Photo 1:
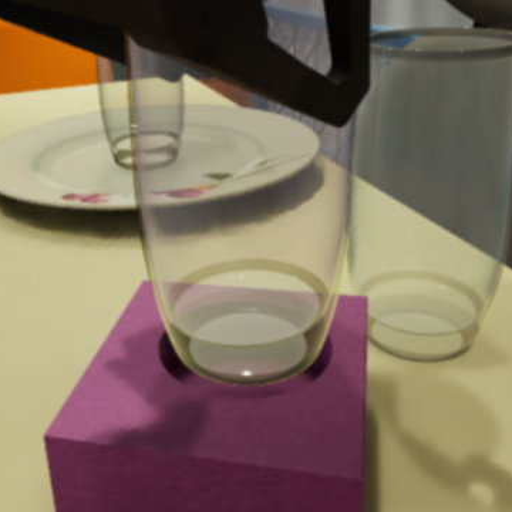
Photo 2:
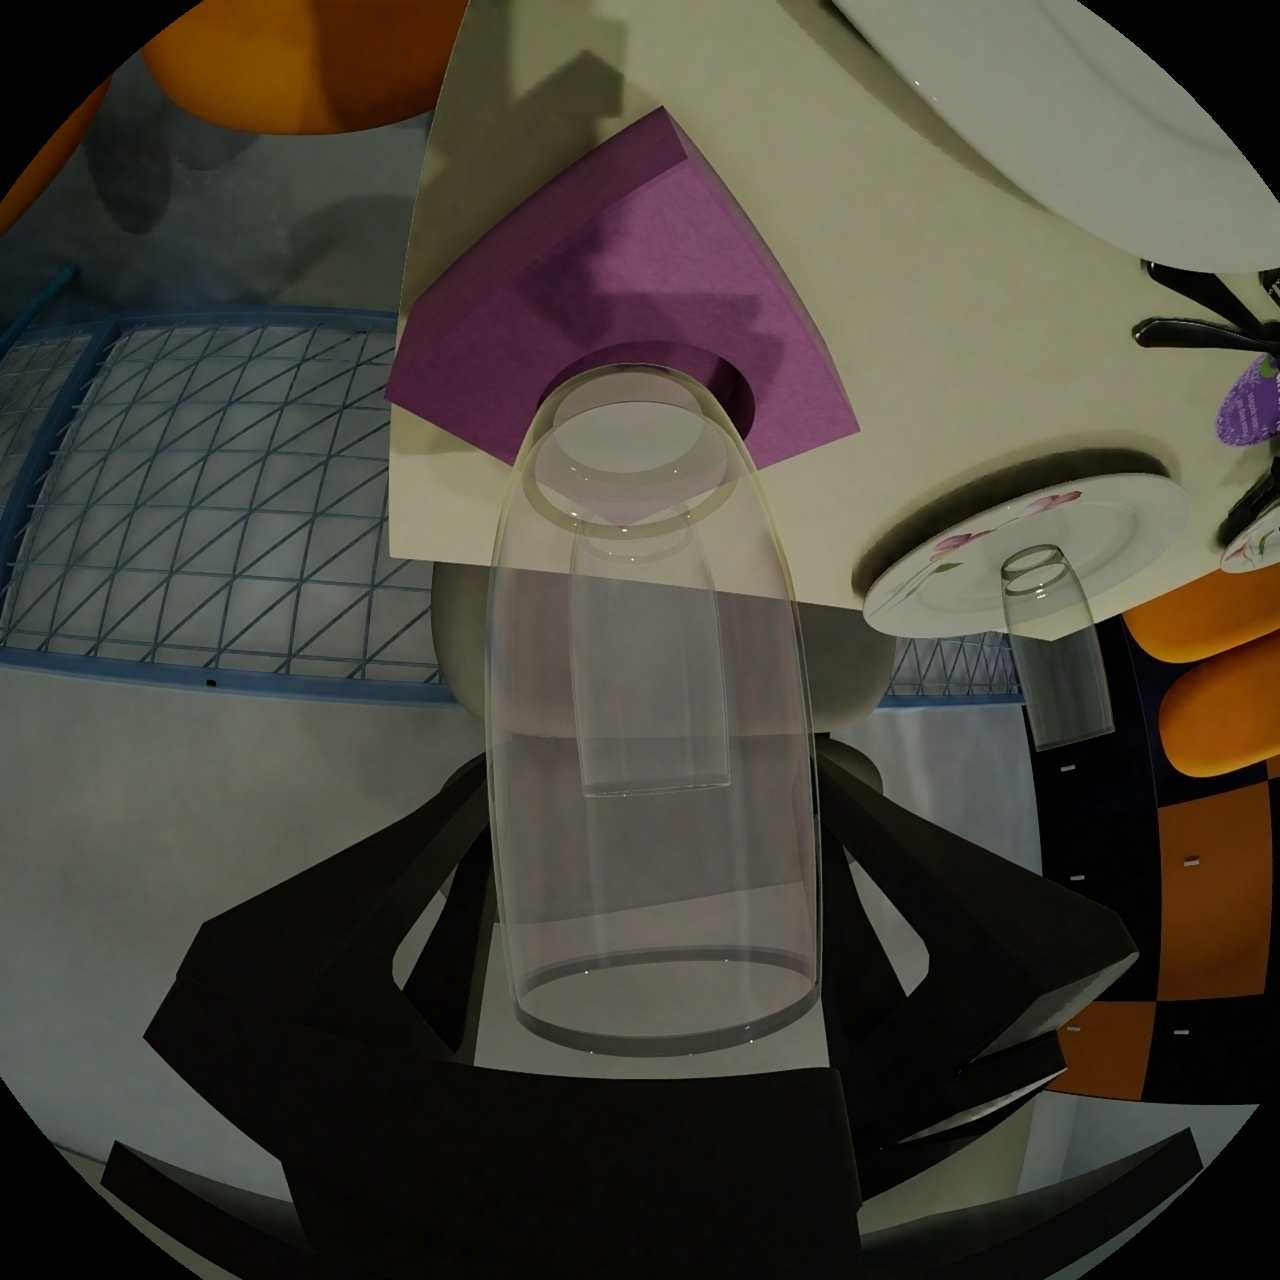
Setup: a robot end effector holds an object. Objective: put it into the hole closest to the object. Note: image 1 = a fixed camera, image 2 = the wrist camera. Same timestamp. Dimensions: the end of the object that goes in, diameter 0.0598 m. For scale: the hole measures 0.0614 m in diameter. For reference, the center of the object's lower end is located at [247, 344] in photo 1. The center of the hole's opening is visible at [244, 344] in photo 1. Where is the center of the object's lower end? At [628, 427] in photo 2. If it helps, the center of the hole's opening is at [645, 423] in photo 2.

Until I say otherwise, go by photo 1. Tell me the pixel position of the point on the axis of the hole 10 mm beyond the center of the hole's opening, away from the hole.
[243, 319]
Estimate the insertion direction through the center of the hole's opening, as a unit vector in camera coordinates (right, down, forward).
[0.06, 0.93, 0.36]
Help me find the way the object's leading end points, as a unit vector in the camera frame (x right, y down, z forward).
[0.07, 0.92, 0.39]
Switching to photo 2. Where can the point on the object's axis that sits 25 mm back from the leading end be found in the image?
[633, 502]
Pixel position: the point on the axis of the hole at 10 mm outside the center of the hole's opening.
[648, 451]
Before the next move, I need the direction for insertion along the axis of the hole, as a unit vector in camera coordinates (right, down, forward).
[-0.07, -0.95, 0.31]
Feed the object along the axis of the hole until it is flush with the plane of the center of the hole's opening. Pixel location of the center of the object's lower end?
[627, 417]
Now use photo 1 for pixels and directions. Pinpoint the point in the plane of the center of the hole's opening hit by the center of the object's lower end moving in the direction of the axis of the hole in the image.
[247, 353]
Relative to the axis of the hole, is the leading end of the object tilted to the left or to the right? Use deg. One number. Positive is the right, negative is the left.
1
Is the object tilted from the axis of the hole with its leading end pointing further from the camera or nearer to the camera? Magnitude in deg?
1 deg further
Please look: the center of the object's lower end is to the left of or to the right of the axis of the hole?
Right
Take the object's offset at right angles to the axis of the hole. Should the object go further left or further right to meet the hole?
left
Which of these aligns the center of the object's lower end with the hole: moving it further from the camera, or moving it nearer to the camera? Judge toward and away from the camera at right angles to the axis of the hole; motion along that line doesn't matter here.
Further
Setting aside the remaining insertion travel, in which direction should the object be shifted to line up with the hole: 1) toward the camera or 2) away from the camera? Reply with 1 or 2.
2
